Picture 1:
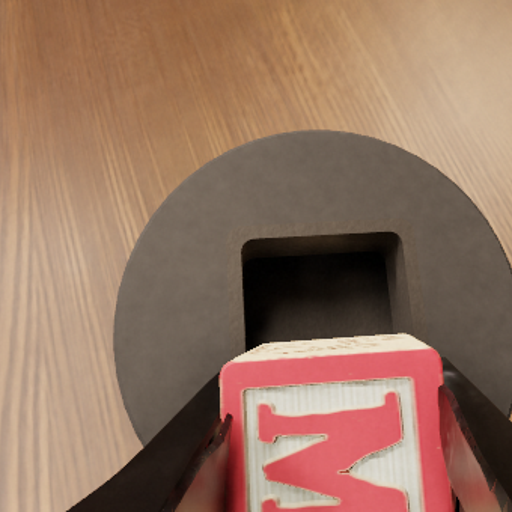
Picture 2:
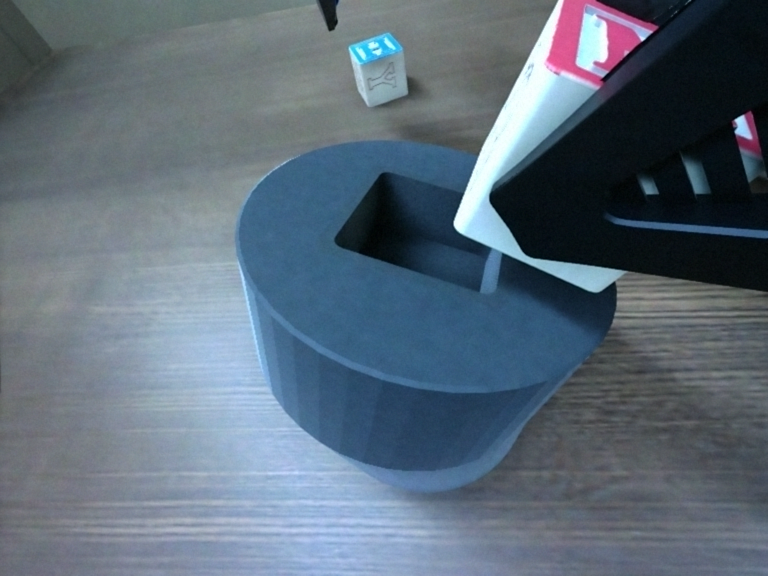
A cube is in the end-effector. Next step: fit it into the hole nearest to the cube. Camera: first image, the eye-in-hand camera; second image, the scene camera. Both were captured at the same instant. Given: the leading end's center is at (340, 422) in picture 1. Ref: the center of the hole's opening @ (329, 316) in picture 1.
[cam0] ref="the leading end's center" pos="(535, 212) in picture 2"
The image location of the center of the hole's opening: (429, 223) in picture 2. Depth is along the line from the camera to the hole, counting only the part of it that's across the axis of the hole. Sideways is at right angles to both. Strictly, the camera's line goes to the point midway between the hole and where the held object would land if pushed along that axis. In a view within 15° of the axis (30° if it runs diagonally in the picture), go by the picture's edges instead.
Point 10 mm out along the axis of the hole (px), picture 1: (335, 309)
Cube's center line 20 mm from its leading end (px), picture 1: (338, 450)
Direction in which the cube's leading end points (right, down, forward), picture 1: [0.00, 0.15, 0.99]
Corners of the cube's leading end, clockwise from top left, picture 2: (483, 144), (604, 196), (600, 297), (450, 230)
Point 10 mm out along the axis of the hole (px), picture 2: (439, 185)
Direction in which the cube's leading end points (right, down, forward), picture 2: [-0.21, 0.52, 0.83]
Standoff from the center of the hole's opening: 10.9 mm
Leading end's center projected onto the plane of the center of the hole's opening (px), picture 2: (515, 252)
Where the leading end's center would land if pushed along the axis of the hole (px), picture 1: (332, 420)

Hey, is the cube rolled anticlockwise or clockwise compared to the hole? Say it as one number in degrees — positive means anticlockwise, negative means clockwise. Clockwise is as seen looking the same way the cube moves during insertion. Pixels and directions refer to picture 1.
-1

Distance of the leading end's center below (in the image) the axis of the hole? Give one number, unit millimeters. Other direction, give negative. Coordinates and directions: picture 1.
20.6

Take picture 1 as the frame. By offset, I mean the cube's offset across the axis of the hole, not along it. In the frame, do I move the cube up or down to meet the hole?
up

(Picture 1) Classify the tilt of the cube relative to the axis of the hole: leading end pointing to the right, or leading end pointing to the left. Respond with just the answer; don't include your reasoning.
Right

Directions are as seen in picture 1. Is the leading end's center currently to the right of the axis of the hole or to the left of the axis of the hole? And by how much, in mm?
Right, 0.8 mm

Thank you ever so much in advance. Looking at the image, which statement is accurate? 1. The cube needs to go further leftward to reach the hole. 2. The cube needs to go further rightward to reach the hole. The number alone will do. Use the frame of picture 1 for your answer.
1

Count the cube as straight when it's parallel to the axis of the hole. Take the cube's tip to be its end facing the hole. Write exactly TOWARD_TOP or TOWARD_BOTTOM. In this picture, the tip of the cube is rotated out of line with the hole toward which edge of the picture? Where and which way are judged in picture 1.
TOWARD_TOP

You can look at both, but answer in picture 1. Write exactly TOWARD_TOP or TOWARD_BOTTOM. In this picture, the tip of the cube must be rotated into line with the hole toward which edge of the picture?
TOWARD_BOTTOM
